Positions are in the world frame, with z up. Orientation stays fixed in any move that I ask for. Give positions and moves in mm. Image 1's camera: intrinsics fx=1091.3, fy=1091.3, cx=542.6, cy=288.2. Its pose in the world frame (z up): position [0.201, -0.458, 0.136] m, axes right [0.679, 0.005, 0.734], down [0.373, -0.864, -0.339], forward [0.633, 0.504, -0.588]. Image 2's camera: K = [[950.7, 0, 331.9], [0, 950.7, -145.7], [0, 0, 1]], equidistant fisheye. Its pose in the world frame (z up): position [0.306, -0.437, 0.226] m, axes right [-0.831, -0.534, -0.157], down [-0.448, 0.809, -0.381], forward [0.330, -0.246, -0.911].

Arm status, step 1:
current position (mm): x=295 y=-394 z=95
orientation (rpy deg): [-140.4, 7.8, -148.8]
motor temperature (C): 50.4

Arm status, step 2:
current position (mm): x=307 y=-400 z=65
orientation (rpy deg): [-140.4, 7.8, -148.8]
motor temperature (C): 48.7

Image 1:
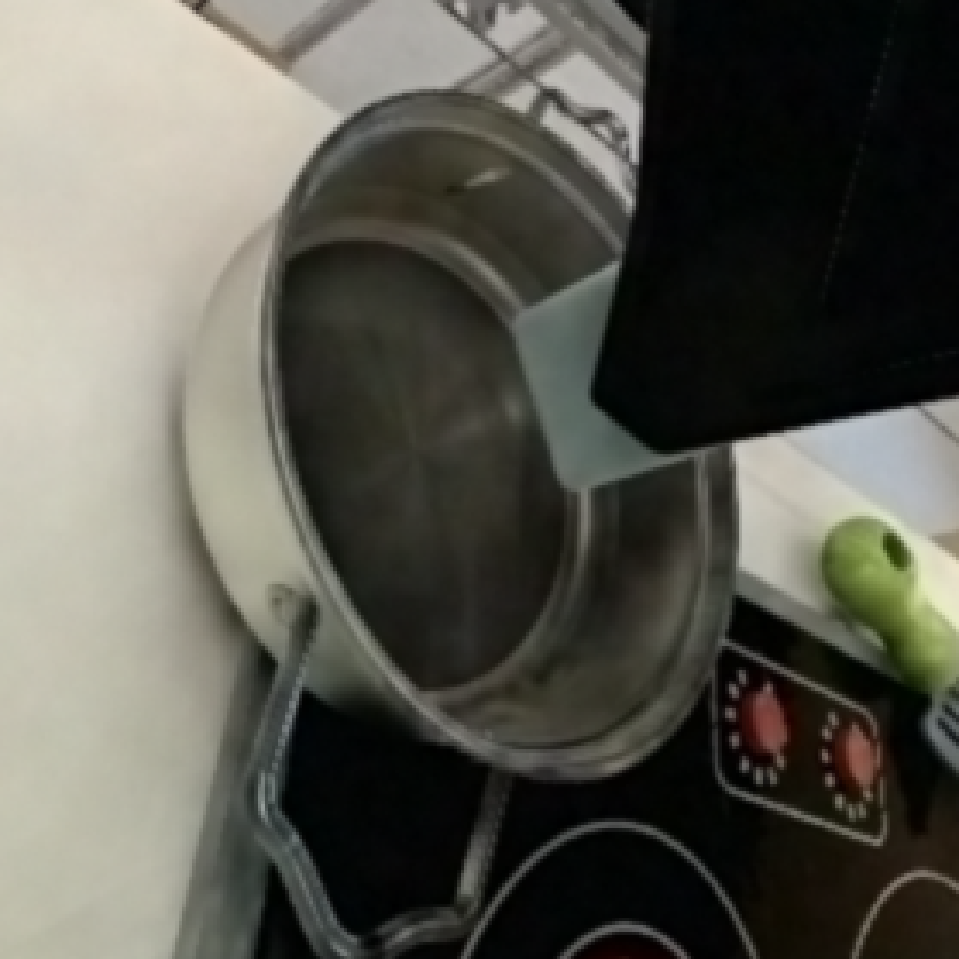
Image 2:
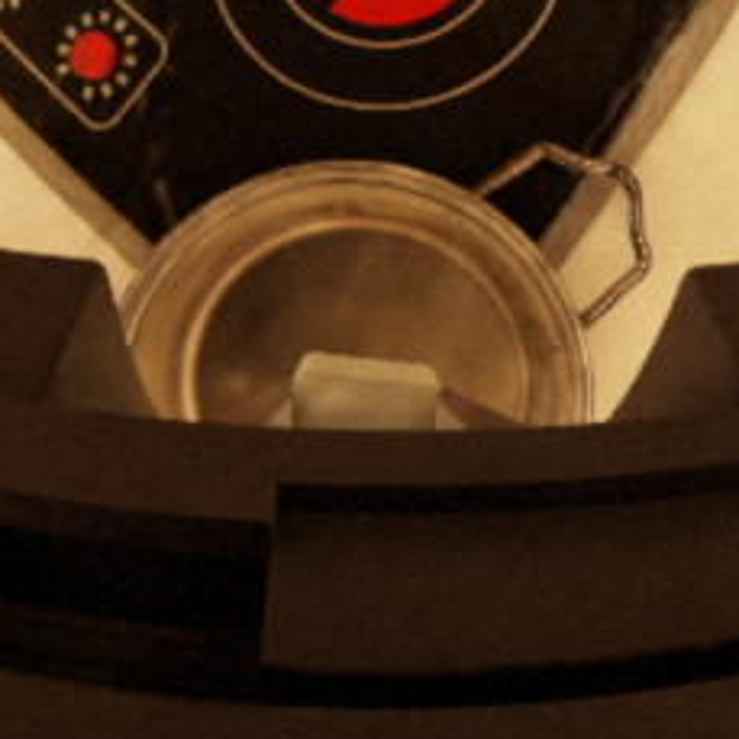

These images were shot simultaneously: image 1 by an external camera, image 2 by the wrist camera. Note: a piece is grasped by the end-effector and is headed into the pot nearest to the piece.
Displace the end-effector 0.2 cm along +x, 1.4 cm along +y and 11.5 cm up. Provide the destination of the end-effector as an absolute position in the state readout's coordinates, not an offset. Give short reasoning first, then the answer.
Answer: Now at x=307 y=-400 z=65
Move by x=2 y=14 z=115
x: 307 + 2 = 309
y: -400 + 14 = -386
z: 65 + 115 = 180
Answer: x=309 y=-386 z=180

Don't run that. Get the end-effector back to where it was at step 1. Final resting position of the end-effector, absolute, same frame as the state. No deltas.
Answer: x=295 y=-394 z=95

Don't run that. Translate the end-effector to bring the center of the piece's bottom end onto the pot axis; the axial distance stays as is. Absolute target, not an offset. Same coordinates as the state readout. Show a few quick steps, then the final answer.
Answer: Now at x=307 y=-400 z=65
Move by x=5 y=4 z=0
x: 307 + 5 = 312
y: -400 + 4 = -396
z: 65 + 0 = 65
Answer: x=312 y=-396 z=65
